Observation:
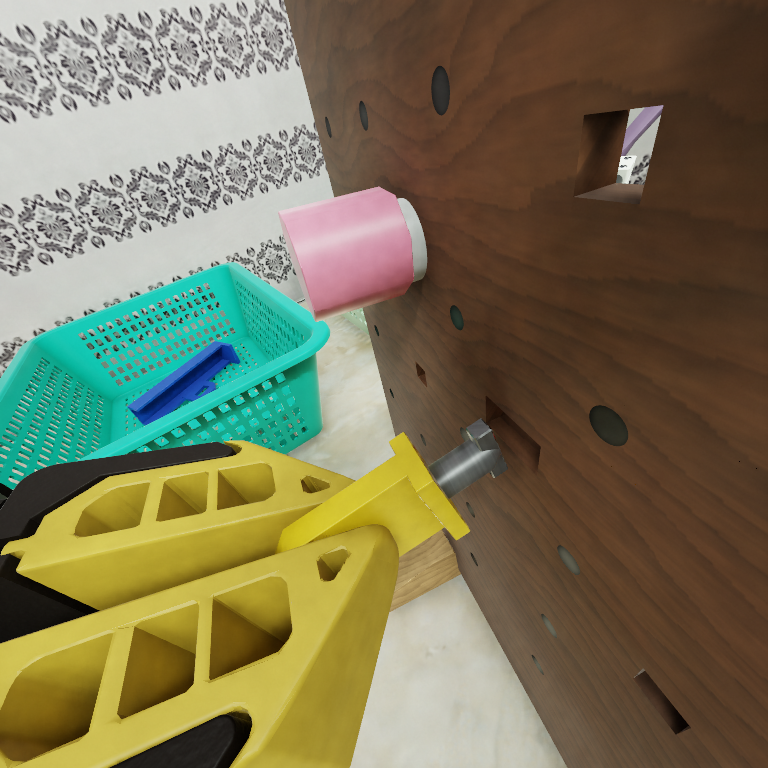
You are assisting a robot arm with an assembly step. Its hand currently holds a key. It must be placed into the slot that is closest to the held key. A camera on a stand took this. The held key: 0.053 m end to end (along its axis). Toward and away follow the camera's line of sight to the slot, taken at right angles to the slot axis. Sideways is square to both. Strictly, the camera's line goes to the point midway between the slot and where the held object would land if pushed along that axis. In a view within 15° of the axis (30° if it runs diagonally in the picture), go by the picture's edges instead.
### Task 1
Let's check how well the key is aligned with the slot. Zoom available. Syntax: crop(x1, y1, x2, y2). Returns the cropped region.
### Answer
crop(290, 350, 600, 660)
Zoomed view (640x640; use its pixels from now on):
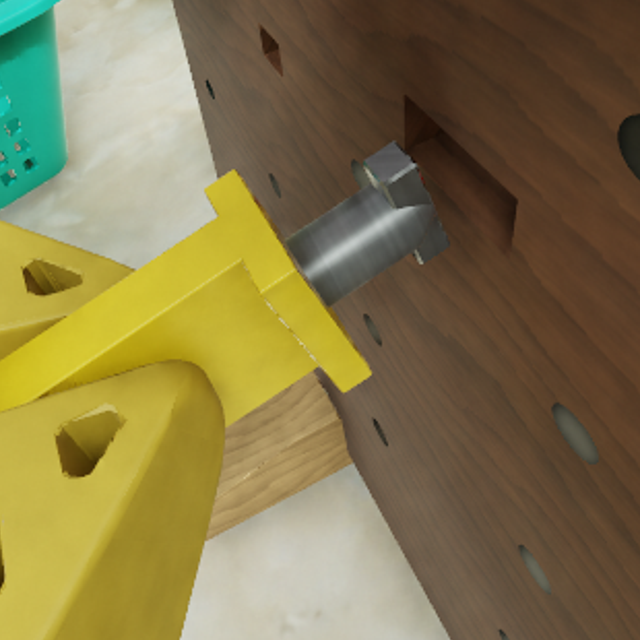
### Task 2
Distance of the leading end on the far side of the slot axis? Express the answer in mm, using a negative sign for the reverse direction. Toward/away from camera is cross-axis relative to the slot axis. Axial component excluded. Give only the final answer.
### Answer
-0.1
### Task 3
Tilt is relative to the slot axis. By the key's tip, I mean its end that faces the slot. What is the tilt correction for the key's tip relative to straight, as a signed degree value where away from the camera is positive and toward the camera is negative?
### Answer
+13°
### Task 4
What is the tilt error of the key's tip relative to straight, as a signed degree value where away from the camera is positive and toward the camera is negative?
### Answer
-13°
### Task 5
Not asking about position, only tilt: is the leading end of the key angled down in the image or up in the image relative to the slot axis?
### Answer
Up
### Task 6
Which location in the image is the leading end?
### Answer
x=424, y=194
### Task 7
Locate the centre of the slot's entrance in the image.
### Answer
x=454, y=171
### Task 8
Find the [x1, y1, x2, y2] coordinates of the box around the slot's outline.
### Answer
[404, 93, 519, 259]
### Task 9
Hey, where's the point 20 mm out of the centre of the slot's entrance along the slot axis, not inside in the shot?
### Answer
x=285, y=248
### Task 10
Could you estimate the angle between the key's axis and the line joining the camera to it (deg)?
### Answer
81°
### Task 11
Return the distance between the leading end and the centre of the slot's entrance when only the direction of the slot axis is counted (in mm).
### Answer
4.3 mm
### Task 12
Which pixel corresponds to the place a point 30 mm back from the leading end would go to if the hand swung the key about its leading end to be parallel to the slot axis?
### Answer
x=158, y=316
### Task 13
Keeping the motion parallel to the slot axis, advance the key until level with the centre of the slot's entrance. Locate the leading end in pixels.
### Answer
x=459, y=178
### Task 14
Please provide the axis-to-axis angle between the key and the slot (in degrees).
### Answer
16°
